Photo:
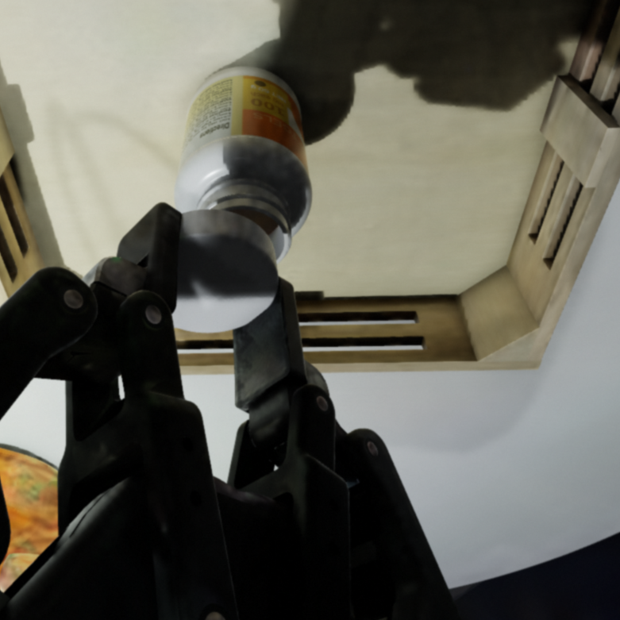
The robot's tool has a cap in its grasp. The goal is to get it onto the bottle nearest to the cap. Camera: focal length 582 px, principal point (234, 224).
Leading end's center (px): (208, 261)
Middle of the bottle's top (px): (242, 243)
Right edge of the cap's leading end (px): (275, 261)
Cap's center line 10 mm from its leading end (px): (208, 285)
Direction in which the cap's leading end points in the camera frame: [-0.05, -0.63, 0.78]
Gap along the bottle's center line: 35.4 mm
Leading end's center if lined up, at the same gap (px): (241, 313)
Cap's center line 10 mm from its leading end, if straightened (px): (206, 285)
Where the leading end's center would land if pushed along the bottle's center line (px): (214, 193)
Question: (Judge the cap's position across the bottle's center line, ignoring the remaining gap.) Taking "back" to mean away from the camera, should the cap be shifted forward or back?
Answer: back
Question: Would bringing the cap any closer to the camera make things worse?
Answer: Yes
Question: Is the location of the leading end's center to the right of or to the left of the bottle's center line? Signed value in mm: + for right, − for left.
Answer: -11.0
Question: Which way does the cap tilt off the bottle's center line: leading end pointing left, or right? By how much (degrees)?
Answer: Left, 4°
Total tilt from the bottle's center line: 4°
